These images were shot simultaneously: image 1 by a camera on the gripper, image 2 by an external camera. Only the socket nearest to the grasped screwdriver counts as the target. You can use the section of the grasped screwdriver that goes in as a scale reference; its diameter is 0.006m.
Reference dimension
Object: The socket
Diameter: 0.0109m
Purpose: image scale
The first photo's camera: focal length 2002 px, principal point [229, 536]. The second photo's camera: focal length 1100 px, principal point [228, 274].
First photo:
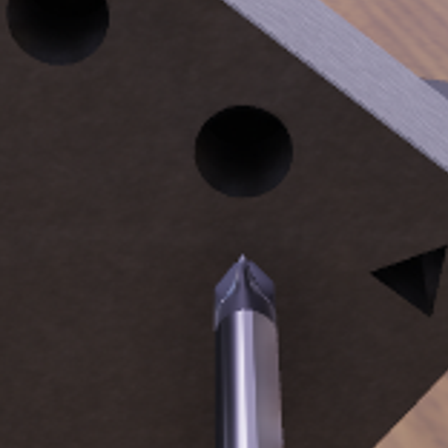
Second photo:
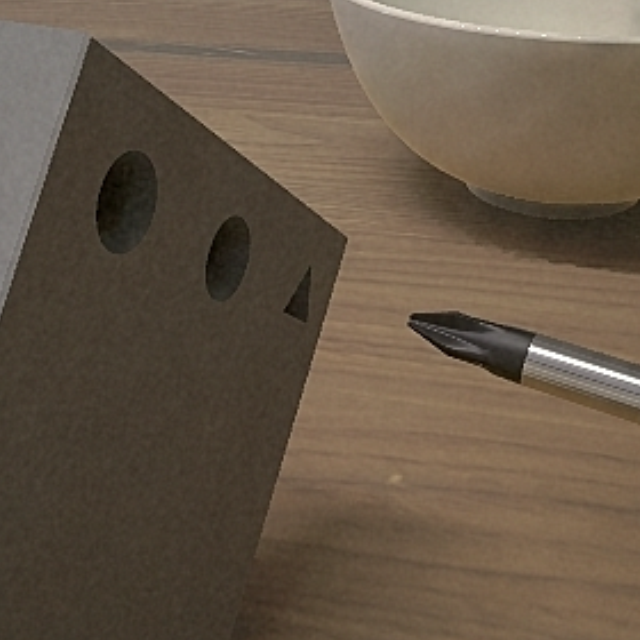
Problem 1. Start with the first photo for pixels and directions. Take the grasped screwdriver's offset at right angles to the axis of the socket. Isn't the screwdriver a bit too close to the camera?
No
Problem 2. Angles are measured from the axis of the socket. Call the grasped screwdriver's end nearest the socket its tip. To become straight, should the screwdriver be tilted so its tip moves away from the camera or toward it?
It should be tilted so its tip moves away from the camera.
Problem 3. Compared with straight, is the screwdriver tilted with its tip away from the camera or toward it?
It's tilted with its tip toward the camera.
